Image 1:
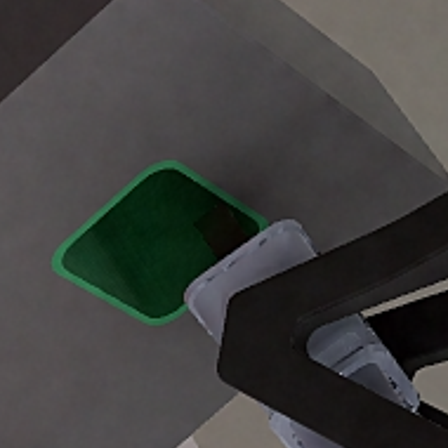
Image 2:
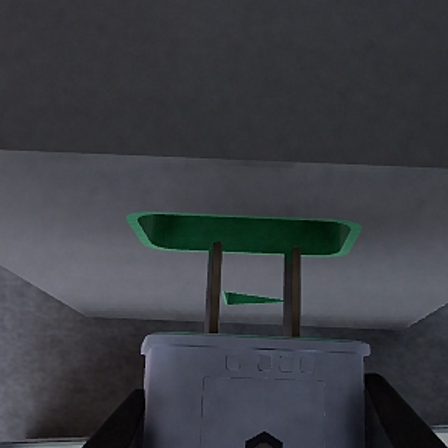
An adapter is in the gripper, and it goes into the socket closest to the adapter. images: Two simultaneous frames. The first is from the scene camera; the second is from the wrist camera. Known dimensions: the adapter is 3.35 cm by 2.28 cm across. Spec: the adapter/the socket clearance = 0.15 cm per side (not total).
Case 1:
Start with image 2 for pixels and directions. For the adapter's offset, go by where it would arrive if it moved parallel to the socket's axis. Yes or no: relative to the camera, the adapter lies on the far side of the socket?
No

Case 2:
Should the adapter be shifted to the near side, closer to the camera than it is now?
No

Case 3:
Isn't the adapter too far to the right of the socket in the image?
Yes

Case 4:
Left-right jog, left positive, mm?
1.7 mm

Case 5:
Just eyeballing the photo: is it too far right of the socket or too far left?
It's too far right.
